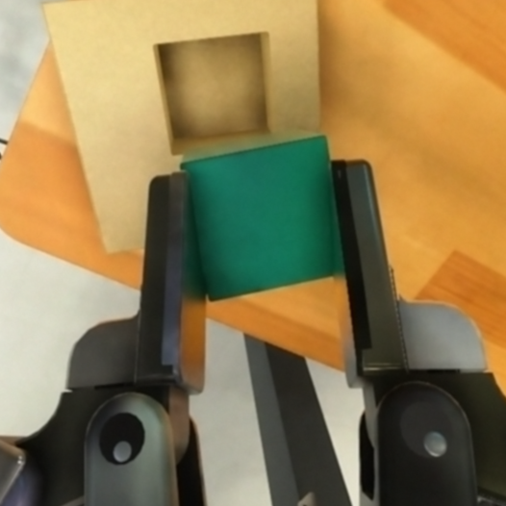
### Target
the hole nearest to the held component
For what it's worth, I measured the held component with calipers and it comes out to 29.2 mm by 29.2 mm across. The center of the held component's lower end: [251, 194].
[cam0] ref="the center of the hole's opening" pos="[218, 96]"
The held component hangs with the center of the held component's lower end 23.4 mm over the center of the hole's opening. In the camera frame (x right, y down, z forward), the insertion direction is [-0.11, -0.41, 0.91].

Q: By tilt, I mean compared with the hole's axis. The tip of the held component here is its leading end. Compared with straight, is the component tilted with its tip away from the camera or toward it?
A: It's tilted with its tip away from the camera.
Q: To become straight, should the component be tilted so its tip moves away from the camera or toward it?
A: It should be tilted so its tip moves toward the camera.
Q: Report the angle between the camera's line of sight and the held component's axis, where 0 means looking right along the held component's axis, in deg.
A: 12°
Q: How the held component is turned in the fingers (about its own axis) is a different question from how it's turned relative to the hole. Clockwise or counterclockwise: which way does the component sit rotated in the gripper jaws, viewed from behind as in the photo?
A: Counterclockwise
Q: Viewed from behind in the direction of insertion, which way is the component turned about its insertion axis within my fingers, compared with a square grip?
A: Anticlockwise
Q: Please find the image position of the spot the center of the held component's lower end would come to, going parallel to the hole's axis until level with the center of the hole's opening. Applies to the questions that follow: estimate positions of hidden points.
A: [241, 164]
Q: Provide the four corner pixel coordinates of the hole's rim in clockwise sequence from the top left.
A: [152, 44], [268, 30], [276, 142], [171, 156]
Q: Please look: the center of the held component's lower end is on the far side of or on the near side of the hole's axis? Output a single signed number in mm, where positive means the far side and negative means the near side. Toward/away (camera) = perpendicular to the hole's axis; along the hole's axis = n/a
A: 21.9
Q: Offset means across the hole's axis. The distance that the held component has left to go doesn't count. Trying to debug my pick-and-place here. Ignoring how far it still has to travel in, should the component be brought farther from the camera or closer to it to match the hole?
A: Closer
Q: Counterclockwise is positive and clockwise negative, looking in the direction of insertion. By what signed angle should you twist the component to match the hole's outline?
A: -4°
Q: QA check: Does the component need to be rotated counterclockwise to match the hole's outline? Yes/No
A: No
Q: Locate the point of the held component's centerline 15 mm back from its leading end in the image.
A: [258, 206]
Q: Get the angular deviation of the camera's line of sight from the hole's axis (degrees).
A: 12°
